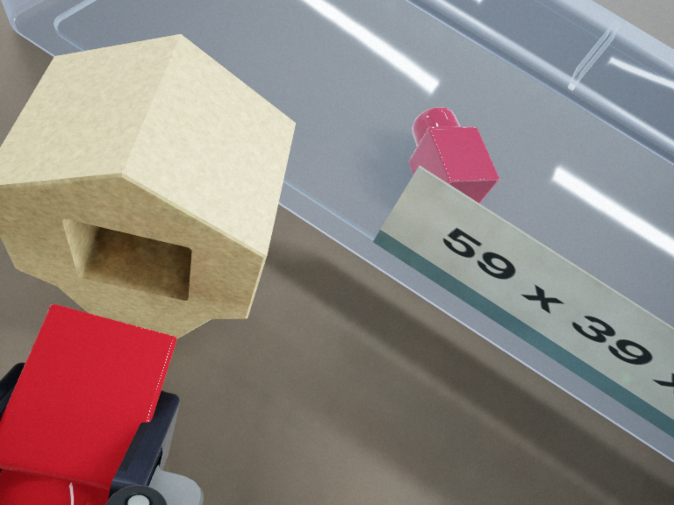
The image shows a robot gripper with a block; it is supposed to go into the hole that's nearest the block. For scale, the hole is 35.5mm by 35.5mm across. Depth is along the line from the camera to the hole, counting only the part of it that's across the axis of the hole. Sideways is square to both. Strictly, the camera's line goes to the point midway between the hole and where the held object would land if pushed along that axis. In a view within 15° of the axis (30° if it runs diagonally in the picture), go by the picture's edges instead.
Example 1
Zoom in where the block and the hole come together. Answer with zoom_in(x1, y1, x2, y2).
zoom_in(0, 100, 400, 500)
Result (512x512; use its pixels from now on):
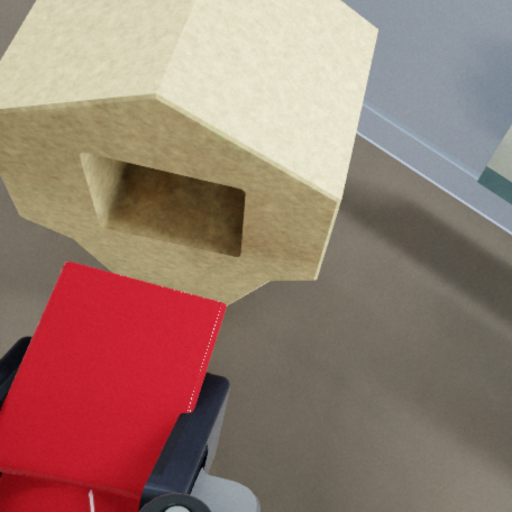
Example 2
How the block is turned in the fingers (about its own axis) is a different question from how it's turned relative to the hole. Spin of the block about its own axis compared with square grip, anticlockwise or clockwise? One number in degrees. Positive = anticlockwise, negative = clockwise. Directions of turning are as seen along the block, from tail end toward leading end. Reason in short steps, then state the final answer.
Across its leading end, its midline runs from x=71, y=280 to x=220, y=320
Square in the fingers, that would run from x=73, y=283 to x=220, y=318
So it's rolled about 7° clockwise
=> -7
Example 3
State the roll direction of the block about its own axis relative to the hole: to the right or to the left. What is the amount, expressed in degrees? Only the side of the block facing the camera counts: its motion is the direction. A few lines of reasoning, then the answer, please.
Across its leading end, its midline runs from x=71, y=280 to x=220, y=320
Matched to the hole, that would run from x=72, y=283 to x=220, y=318
So it's rolled about 7° to the right
=> 7 degrees right
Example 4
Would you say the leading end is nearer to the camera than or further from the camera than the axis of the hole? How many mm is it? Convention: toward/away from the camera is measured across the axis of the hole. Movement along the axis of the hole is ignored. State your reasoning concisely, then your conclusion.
Leading end at x=147, y=301, hole at x=167, y=210
Gap along the axis ≈ 23.5 mm
Pushed straight in, it lands at x=180, y=209
Its miss has a component of 4.6 px nearer to the camera
Scale that way ≈ 1.91 px/mm
Offset = 4.6 / 1.91 = 2.4 mm
=> 2.4 mm nearer
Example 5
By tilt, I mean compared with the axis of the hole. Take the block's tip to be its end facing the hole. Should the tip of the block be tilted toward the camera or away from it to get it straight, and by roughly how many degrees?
Away from the camera, 6°
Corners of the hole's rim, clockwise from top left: x=78, y=150, x=245, y=190, x=240, y=258, x=100, y=227
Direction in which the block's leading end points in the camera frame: [0.17, -0.88, 0.44]
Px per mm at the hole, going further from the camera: 1.9
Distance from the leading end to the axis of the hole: 3.6 mm
